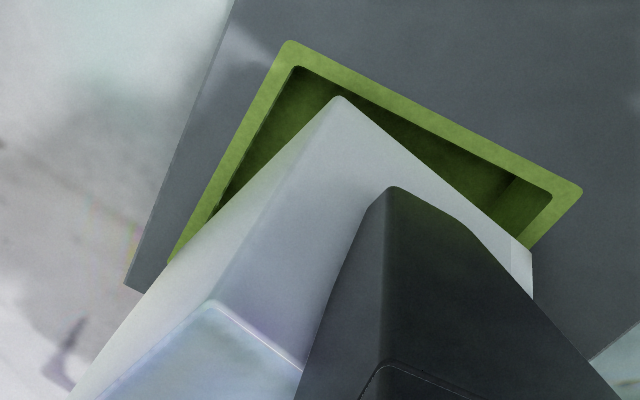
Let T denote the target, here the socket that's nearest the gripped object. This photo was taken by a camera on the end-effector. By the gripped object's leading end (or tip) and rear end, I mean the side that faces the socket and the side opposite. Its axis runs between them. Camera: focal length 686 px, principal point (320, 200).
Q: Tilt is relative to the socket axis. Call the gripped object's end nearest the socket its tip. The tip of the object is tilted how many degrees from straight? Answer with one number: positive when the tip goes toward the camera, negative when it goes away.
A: -6°
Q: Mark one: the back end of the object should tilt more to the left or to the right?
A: right
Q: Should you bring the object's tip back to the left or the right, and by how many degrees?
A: The left, 2°
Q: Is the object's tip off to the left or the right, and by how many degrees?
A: The right, 2°
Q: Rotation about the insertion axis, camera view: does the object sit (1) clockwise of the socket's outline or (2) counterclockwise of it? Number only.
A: 1
